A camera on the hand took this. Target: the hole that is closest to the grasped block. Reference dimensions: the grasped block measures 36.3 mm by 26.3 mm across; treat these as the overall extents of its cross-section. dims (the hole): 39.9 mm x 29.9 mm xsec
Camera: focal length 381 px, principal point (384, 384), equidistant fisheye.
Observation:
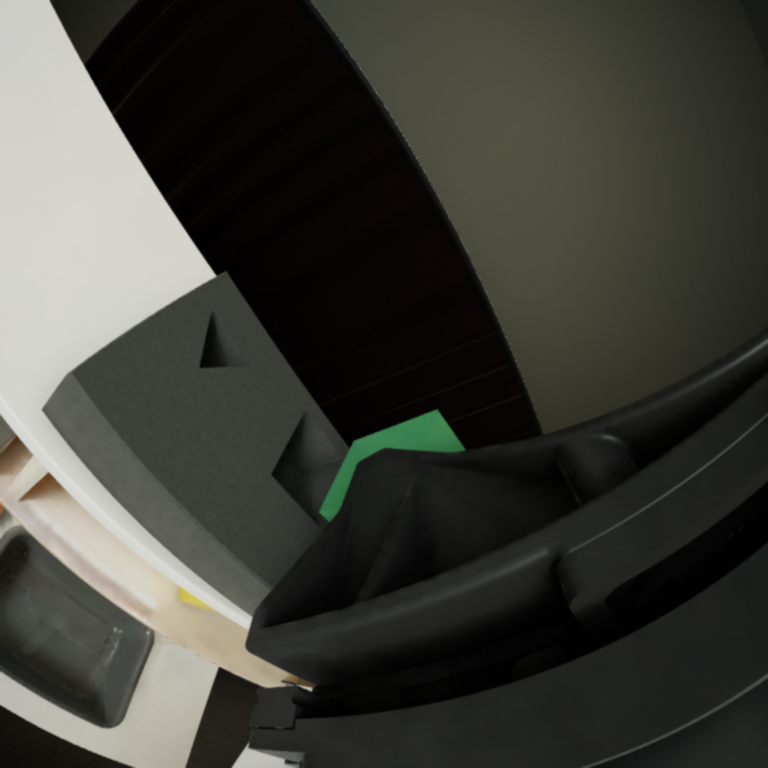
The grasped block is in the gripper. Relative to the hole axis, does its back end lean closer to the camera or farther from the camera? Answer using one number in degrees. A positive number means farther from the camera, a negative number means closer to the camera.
-9.7

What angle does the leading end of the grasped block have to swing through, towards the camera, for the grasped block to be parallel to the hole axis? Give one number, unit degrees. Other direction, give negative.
9.7

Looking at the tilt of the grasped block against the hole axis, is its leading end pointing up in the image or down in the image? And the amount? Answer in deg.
0.0 deg
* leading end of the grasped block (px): (359, 496)
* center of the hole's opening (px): (311, 465)
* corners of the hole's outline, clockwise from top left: (306, 409), (343, 458), (319, 526), (271, 474)
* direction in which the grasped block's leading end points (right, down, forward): [-0.78, 0.36, 0.52]
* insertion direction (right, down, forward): [-0.86, 0.35, 0.37]
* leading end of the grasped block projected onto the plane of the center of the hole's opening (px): (323, 505)
